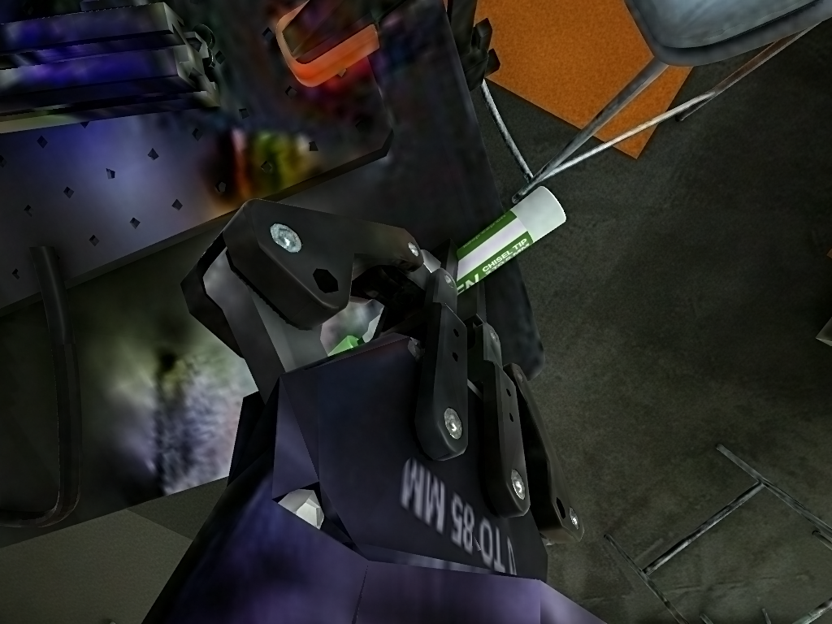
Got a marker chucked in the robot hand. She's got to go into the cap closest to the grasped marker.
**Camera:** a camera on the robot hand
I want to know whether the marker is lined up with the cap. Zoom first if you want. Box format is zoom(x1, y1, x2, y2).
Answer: zoom(300, 300, 400, 400)
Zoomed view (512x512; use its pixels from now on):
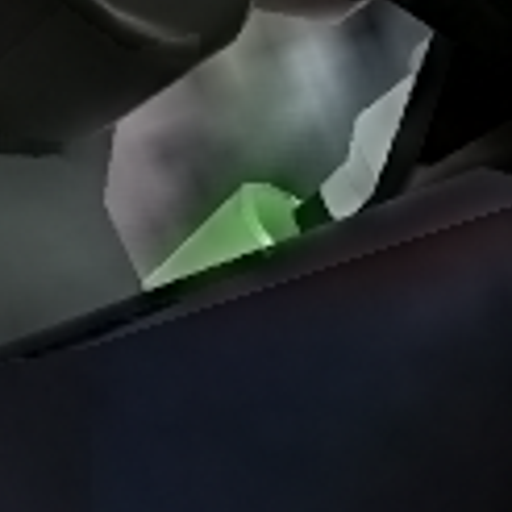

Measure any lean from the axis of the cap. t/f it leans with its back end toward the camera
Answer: true

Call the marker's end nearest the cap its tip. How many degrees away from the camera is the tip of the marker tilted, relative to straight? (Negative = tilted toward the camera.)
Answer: 8°

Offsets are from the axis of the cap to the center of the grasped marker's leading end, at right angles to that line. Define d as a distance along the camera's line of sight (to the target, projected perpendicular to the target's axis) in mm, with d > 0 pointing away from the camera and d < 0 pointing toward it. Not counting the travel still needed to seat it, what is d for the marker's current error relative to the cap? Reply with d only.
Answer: -5.1

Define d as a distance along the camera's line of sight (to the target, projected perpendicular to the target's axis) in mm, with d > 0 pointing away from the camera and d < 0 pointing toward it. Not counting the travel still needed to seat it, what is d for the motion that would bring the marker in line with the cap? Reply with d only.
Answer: 5.1

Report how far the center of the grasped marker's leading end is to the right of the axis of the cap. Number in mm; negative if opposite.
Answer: -0.5

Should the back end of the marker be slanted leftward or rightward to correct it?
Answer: It should be slanted leftward.

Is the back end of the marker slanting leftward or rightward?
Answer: It slants rightward.
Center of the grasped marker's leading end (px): [307, 227]
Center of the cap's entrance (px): [303, 238]
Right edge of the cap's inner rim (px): [348, 281]
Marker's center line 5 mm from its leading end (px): [342, 201]
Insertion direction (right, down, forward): [-0.69, 0.70, 0.17]
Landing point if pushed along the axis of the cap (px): [287, 248]
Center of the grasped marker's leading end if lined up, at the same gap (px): [323, 218]
